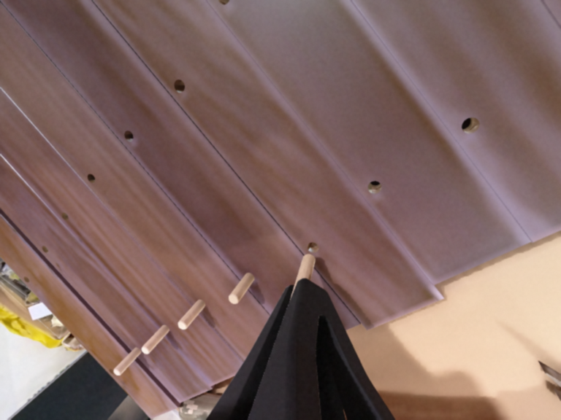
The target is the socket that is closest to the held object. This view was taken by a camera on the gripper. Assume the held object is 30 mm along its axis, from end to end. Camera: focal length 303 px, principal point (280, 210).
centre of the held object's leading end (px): (309, 258)
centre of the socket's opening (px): (312, 247)
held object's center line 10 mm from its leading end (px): (305, 273)
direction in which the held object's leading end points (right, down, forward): [0.25, -0.49, 0.83]
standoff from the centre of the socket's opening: 8.3 mm
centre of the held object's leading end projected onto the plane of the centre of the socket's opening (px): (313, 249)
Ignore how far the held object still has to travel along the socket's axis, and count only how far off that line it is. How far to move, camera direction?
0.9 mm toward the camera.
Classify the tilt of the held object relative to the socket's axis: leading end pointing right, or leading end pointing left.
left
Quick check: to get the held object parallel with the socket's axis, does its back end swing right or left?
left
